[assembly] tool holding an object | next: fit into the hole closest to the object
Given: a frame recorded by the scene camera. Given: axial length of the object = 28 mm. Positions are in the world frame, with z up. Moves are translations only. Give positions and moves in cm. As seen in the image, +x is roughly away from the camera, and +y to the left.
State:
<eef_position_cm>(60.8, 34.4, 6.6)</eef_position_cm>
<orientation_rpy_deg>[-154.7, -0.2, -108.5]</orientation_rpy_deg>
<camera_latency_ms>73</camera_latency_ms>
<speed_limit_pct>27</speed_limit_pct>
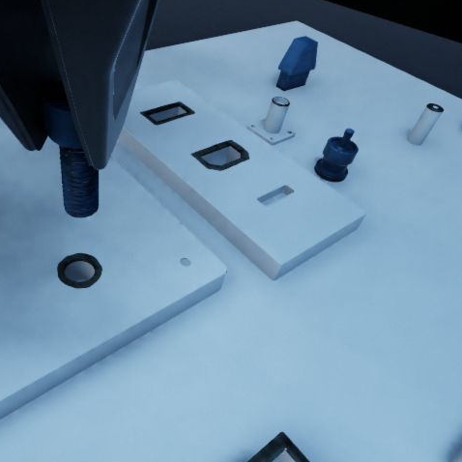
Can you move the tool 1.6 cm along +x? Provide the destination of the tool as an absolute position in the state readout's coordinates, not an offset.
(62.4, 34.4, 6.6)
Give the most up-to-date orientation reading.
[-154.7, -0.2, -108.5]
